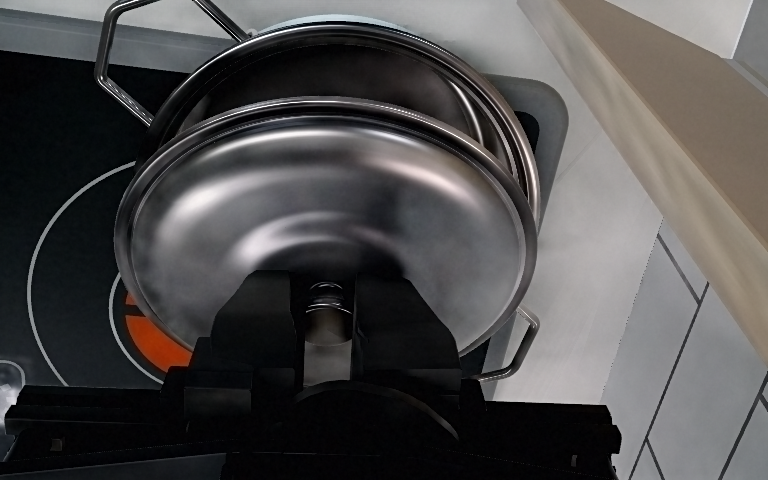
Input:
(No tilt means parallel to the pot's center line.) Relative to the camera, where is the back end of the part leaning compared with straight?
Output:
Away from the camera
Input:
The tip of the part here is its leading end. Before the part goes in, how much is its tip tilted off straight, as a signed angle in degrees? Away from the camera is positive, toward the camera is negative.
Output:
-15.8°
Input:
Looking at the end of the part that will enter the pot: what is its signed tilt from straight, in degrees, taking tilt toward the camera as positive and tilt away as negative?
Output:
15.8°
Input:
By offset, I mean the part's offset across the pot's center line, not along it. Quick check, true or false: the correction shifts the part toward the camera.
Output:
False
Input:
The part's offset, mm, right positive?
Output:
-2.3 mm
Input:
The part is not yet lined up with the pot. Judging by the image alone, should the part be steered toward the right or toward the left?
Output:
Toward the right
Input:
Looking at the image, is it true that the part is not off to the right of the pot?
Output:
Yes
